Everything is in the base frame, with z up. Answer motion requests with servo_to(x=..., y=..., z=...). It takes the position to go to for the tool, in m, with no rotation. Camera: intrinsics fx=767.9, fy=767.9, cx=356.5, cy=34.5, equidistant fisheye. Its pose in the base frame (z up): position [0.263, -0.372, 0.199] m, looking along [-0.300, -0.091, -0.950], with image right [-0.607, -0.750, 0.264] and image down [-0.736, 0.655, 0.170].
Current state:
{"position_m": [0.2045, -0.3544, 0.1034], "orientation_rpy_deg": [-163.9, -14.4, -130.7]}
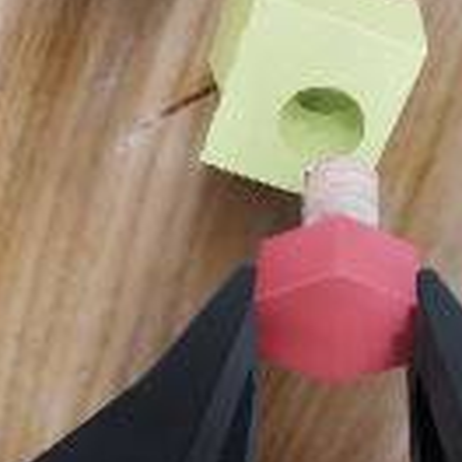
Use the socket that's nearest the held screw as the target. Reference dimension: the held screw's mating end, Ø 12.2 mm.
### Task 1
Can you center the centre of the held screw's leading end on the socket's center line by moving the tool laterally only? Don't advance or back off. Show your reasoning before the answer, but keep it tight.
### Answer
Now at [0.2045, -0.3544, 0.1034]
Move by [0.0023, 0.0031, -0.0011]
x: 0.2045 + 0.0023 = 0.2068
y: -0.3544 + 0.0031 = -0.3513
z: 0.1034 - 0.0011 = 0.1023
Answer: servo_to(x=0.2068, y=-0.3513, z=0.1023)
